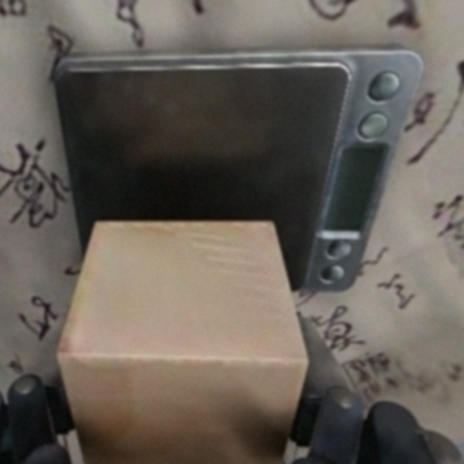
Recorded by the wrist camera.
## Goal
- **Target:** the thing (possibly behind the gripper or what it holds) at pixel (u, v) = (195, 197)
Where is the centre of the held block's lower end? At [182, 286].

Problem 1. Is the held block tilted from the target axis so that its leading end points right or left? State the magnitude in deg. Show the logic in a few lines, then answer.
Leading end at [182, 286]
50 mm back along its center line: [180, 400]
If it were straight, that would be at [178, 401]
The difference has a component of 1.4 px right
At about 3.46 px/mm, that's 1.4 / 3.46 = 0.4 mm
Its rear end leans asin(0.4 / 50) = 0° that way
Answer: 0°
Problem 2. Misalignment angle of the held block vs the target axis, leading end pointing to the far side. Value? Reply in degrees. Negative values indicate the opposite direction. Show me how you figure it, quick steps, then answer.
Leading end at [182, 286]
50 mm back along its center line: [180, 400]
If it were straight, that would be at [178, 401]
The difference has a component of 1.1 px to the near side
At about 2.04 px/mm, that's 1.1 / 2.04 = 0.5 mm
Its rear end leans asin(0.5 / 50) = 1° that way, so its leading end points to the far side
Answer: 1
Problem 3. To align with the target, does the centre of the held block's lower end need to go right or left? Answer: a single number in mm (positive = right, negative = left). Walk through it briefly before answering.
Leading end at [182, 286], target at [195, 197]
Gap along the axis ≈ 31.7 mm
Pushed straight on, it lands at [184, 237]
Its miss has a component of 10.6 px left
Scale that way ≈ 2.43 px/mm
Offset = 10.6 / 2.43 = 4.4 mm
Answer: 4.4
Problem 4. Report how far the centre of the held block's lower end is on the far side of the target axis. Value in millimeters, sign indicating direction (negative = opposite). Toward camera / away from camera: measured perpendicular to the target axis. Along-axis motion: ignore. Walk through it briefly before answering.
Leading end at [182, 286], target at [195, 197]
Gap along the axis ≈ 31.7 mm
Pushed straight on, it lands at [184, 237]
Its miss has a component of 39.7 px to the far side
Scale that way ≈ 2.03 px/mm
Offset = 39.7 / 2.03 = 19.6 mm
Answer: 19.6
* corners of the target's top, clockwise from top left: [51, 68], [357, 61], [303, 294], [88, 289]
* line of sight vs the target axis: 31°
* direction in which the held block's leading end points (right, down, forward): [0.08, -0.62, 0.78]
